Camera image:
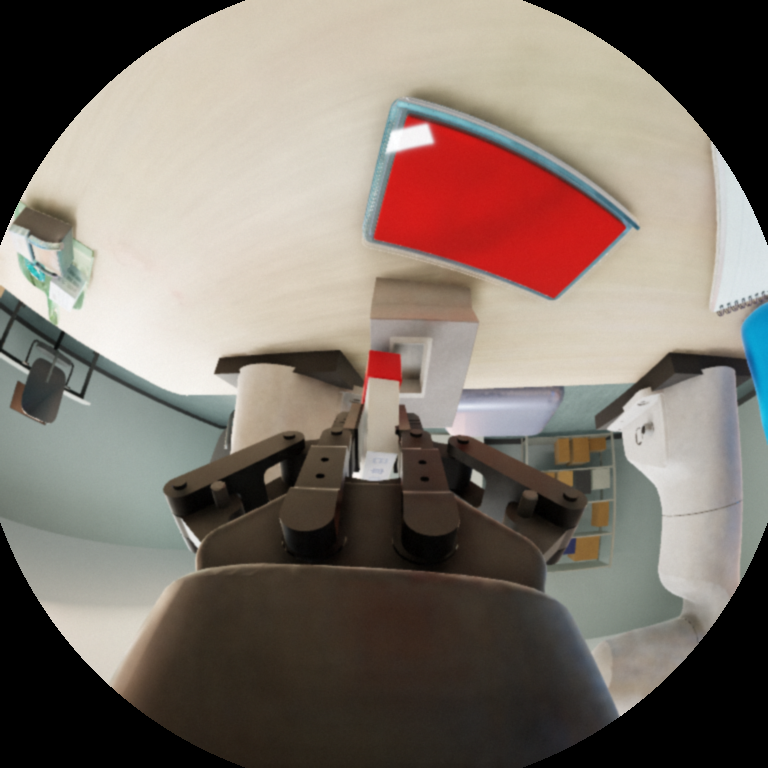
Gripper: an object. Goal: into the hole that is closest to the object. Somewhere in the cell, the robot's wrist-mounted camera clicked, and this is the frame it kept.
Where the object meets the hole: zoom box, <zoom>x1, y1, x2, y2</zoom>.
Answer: <zoom>300, 320, 520, 540</zoom>
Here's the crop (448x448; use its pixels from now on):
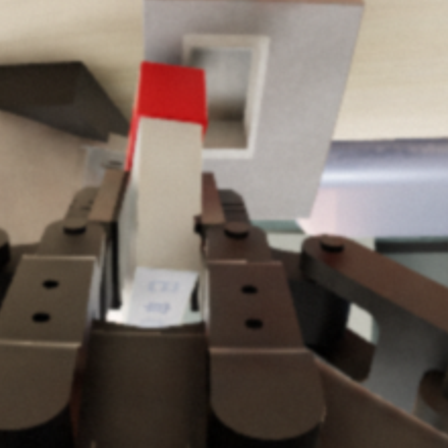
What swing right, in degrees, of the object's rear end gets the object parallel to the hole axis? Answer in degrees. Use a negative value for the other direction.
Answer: 0.4
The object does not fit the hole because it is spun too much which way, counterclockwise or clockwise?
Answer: clockwise
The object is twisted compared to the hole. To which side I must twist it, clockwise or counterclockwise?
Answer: Counterclockwise
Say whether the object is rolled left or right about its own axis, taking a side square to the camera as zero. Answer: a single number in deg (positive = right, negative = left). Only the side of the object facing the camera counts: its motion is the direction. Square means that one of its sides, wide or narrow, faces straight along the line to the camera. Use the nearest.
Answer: 7.3
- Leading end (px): (163, 114)
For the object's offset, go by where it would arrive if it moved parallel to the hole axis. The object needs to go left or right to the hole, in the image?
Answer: Right
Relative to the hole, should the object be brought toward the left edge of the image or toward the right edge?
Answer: It should be brought toward the right edge.
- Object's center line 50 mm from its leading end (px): (158, 254)
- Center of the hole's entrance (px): (221, 101)
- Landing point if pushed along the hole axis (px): (163, 105)
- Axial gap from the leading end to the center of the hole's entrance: 4 mm
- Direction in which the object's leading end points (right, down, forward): [0.01, -0.68, 0.73]
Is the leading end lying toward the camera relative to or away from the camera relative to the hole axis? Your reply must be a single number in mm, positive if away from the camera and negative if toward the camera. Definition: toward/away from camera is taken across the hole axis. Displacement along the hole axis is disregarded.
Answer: 1
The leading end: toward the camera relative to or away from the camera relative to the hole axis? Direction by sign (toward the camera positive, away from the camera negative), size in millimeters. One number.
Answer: -1
